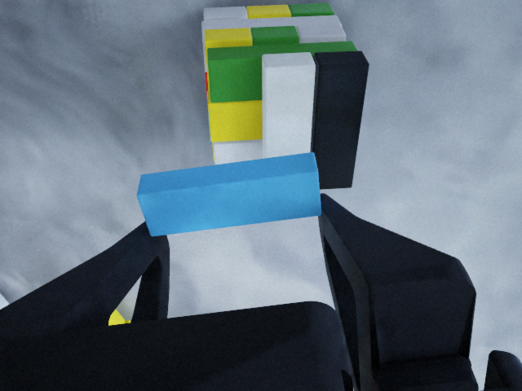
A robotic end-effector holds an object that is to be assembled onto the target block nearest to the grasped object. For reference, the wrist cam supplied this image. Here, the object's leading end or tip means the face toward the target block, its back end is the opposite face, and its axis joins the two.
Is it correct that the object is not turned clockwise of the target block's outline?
Yes
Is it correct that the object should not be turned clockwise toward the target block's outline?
No
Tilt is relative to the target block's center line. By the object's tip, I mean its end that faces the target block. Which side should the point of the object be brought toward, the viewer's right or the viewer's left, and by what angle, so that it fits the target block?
The viewer's left, 3.3°
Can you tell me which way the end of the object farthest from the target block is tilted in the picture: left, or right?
Left
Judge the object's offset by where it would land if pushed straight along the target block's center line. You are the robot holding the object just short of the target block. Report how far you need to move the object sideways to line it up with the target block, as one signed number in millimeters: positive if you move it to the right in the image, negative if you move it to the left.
+3.6 mm
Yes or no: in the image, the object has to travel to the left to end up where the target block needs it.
No
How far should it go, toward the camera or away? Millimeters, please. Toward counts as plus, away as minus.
-2.9 mm
